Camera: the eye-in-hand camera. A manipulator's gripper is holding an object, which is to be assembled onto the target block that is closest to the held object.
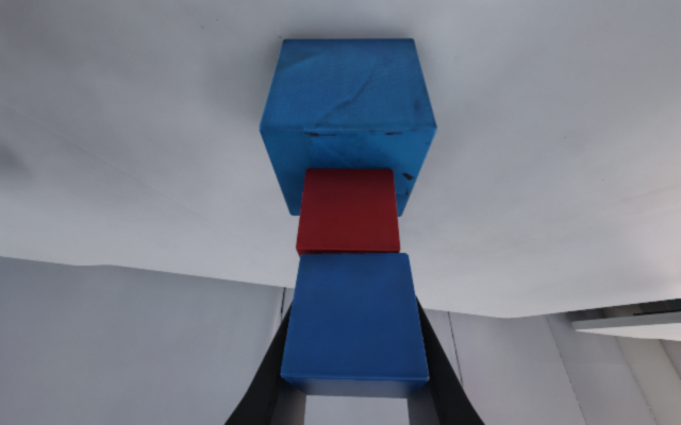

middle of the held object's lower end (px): x=354, y=277
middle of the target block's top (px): x=347, y=267
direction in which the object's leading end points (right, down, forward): [0.03, -0.74, 0.67]
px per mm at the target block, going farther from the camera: 1.0
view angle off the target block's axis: 72°
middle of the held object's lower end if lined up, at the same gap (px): x=347, y=277
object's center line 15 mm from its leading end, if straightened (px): x=355, y=330
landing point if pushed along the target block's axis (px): x=354, y=267
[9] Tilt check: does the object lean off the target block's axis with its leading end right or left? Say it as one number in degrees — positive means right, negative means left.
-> 0
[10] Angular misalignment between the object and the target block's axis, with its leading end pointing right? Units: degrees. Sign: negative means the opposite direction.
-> 0
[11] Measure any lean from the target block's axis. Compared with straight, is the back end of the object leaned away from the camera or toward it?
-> Toward the camera
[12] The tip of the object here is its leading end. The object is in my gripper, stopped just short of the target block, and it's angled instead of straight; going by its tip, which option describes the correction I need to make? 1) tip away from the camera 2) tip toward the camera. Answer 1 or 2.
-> 2
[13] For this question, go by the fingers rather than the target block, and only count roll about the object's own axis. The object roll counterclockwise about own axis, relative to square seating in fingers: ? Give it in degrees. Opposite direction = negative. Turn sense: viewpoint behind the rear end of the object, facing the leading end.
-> 1
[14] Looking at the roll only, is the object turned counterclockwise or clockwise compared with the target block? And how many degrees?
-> 4° counterclockwise
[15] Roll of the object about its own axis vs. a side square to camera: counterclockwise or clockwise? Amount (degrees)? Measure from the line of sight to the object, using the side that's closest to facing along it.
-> 2° counterclockwise
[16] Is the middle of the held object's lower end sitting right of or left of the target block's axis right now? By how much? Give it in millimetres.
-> 2.4 mm right
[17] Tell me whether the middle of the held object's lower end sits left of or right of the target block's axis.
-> right
